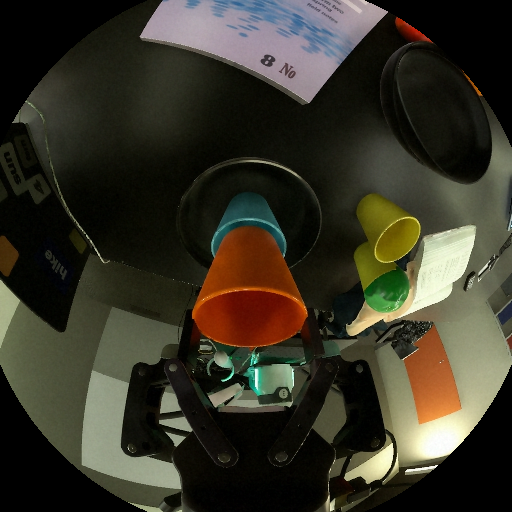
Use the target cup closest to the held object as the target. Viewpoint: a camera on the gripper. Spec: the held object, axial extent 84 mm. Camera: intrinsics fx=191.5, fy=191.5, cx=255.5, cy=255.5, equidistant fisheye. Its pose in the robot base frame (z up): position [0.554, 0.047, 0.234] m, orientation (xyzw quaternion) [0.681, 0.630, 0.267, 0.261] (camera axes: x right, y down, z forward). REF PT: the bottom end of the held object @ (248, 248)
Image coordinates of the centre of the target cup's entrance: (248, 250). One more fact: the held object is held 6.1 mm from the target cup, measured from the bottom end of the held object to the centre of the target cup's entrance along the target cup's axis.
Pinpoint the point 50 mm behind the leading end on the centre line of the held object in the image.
(249, 287)
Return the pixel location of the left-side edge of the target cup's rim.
(213, 250)
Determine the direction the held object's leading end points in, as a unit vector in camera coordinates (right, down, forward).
[-0.04, -0.64, 0.77]
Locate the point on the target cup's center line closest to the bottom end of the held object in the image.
(248, 254)
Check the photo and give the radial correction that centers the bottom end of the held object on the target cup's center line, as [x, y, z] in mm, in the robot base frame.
[7.6, -0.5, 0.0]
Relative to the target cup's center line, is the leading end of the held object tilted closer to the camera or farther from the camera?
Farther
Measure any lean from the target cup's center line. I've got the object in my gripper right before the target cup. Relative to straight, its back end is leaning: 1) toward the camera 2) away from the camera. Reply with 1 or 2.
1
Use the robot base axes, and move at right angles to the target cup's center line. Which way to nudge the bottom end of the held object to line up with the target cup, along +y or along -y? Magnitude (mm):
-y, 0.5 mm
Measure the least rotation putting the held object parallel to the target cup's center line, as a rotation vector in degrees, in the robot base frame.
[0, 4, 0]
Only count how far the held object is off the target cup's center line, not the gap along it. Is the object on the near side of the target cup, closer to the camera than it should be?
Yes
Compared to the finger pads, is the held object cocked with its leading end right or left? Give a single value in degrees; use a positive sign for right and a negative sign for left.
0
